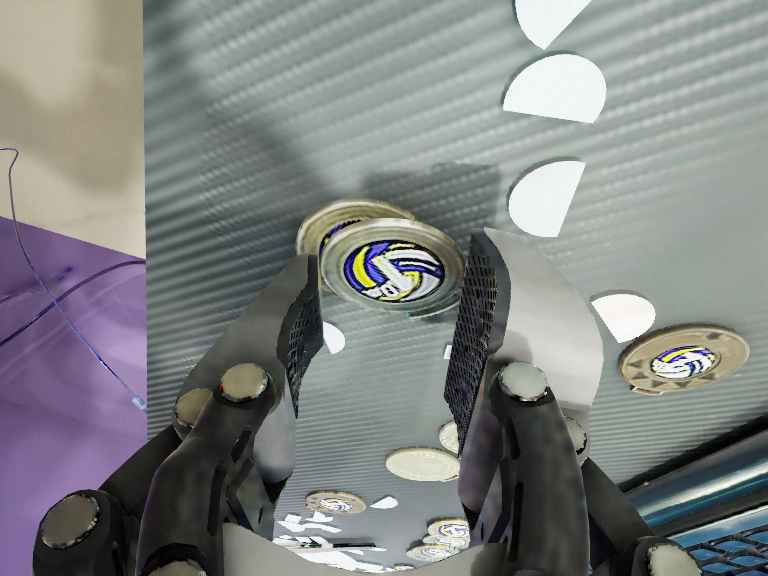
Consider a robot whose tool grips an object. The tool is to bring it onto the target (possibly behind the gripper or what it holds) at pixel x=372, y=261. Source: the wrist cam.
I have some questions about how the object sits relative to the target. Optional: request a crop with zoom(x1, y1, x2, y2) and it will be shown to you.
zoom(270, 10, 660, 400)
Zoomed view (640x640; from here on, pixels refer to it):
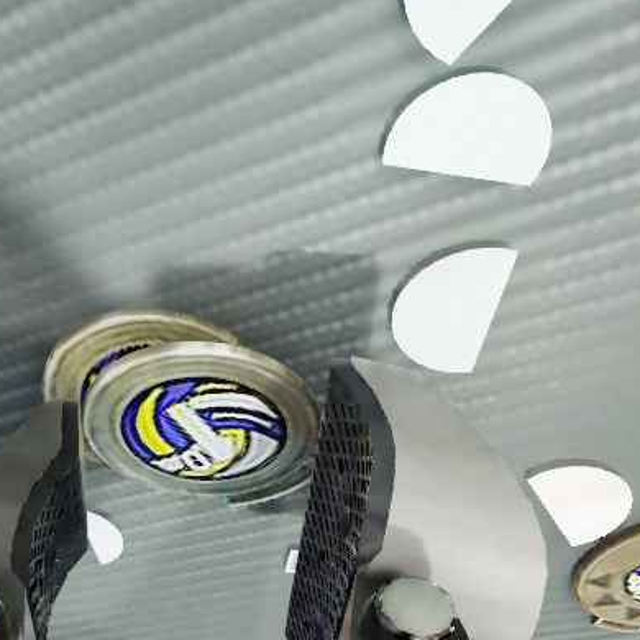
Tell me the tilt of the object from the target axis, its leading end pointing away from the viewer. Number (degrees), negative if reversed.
-6
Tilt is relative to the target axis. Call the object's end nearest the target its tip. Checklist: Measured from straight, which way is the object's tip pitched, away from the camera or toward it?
The tip is pitched 6° toward the camera.
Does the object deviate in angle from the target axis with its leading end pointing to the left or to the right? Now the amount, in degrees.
2° left
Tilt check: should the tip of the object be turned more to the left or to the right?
right
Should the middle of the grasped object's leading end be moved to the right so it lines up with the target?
no
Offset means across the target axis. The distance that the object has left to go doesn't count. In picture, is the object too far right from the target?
Yes
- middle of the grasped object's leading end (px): (208, 429)
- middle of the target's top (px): (167, 412)
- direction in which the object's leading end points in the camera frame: [0.06, -0.81, 0.58]
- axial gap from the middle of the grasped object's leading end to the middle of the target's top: 4.1 mm
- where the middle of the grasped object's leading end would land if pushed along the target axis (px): (210, 412)
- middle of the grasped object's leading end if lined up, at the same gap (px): (164, 428)
